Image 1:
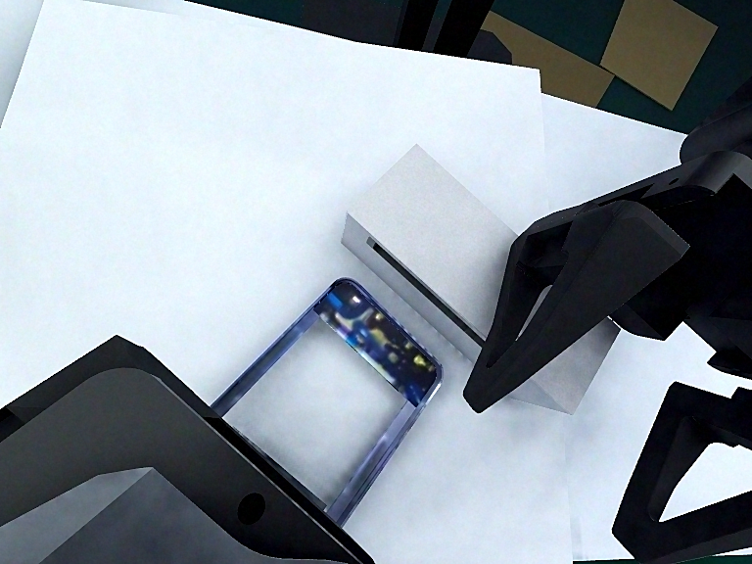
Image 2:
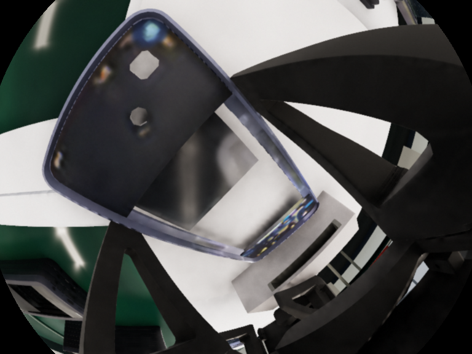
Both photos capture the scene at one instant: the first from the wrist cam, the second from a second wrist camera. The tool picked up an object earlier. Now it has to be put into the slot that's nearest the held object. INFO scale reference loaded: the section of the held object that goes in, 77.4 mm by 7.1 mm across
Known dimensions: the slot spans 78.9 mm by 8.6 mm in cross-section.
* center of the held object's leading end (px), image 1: (396, 322)
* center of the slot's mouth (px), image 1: (435, 301)
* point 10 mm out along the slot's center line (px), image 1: (422, 316)
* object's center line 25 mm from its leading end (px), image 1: (366, 358)
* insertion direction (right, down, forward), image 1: [0.65, -0.71, 0.28]
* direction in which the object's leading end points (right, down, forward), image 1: [0.64, -0.68, 0.36]
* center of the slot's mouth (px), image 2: (304, 257)
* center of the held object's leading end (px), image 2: (286, 234)
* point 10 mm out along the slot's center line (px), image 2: (300, 256)
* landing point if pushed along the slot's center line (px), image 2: (293, 238)
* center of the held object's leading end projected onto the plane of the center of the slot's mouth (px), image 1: (414, 301)
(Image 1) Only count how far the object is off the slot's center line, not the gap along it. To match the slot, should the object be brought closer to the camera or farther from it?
Closer
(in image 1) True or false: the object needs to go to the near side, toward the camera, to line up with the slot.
True
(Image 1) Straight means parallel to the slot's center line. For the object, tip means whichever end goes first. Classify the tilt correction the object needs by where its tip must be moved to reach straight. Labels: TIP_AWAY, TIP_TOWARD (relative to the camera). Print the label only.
TIP_TOWARD
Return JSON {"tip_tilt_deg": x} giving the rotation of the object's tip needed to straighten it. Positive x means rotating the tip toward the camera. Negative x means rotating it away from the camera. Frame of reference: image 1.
{"tip_tilt_deg": 5}
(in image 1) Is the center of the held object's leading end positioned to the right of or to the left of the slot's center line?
left
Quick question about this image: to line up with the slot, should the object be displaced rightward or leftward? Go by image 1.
It should be displaced rightward.
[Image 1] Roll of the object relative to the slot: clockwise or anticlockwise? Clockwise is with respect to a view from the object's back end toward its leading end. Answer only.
clockwise
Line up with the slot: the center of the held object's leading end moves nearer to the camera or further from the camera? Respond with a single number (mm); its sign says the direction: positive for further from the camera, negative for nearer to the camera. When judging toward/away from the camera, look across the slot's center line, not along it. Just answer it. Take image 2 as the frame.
-20
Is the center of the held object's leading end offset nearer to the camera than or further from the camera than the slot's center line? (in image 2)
further
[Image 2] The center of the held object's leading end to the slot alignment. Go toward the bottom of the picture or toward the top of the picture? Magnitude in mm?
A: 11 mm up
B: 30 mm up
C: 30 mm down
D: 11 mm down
D
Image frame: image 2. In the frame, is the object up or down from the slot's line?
It's up from the line in the frame.
